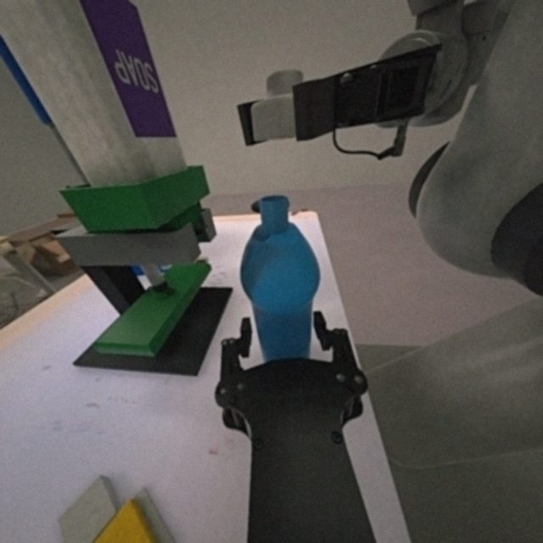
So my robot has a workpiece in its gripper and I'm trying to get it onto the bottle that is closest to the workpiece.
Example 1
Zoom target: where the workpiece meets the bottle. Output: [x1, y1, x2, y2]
[190, 40, 400, 250]
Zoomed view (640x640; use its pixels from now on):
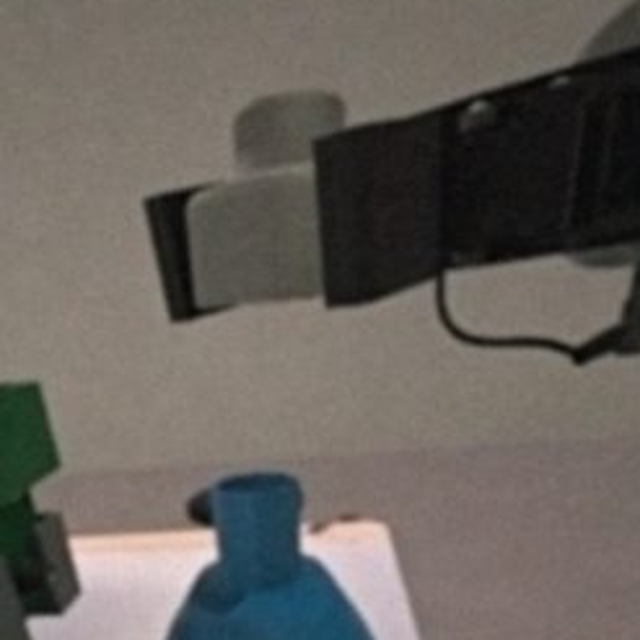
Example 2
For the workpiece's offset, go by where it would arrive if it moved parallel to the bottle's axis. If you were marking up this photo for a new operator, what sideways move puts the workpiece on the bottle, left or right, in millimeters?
Left, 9 mm
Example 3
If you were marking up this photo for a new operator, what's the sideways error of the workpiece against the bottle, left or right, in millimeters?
Right, 9 mm
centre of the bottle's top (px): (253, 482)
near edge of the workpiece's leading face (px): (296, 298)
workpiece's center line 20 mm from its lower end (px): (288, 140)
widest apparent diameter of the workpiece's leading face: 196 px
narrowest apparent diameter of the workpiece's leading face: 2 px
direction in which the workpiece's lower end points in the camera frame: [0.08, 0.82, 0.57]
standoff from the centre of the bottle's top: 30 mm
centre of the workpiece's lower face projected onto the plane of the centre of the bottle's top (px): (298, 476)
